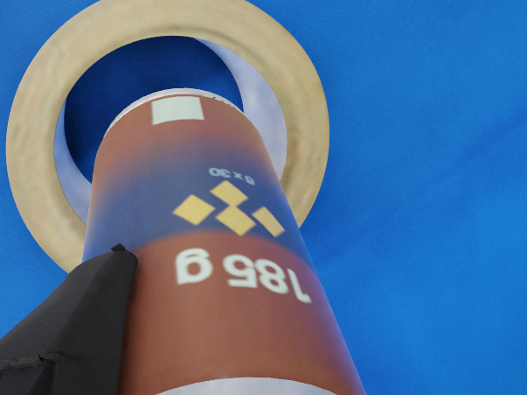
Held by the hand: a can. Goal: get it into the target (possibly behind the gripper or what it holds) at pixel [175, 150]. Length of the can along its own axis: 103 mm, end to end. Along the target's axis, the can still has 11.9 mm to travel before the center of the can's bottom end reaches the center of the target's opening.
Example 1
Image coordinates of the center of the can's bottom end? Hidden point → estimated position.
[180, 163]

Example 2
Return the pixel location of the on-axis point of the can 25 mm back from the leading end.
[187, 210]

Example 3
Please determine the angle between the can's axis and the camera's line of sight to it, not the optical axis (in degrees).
31

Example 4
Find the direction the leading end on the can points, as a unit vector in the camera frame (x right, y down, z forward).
[-0.11, -0.48, 0.87]

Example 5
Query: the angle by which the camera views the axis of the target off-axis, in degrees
16

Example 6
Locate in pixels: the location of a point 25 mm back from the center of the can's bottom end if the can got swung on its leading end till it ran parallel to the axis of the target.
[195, 186]

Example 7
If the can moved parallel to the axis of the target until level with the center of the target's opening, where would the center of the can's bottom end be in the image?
[175, 154]

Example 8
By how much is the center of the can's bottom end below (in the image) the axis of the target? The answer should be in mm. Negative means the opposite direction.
1.2

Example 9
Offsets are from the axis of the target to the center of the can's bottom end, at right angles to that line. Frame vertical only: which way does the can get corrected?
Toward the top

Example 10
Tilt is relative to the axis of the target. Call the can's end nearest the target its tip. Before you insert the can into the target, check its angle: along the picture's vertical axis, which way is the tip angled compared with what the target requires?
Up

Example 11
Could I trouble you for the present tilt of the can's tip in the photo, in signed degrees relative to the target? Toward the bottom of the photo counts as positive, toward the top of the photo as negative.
-16°

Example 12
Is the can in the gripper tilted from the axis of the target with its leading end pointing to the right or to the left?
right

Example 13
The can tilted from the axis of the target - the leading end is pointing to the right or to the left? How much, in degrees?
5° right
